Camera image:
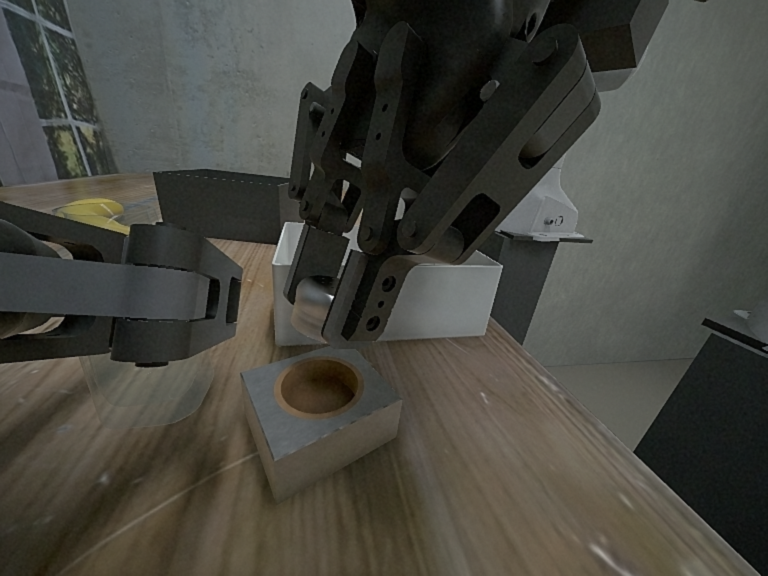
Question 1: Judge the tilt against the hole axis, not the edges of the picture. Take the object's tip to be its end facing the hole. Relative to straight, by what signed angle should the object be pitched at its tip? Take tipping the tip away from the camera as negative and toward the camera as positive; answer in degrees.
-8°
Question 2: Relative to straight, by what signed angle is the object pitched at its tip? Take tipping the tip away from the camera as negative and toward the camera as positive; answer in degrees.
+8°
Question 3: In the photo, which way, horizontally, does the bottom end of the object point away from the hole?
Left
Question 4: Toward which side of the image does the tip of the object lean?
Left
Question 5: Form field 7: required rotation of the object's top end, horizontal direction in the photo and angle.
Left, 13°
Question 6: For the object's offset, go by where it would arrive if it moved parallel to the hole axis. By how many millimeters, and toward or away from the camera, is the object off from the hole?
7.6 mm away from the camera.
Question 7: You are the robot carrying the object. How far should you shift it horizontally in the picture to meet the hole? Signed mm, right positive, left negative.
-2.8 mm
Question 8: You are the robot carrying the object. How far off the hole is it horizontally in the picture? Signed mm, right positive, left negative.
+2.8 mm
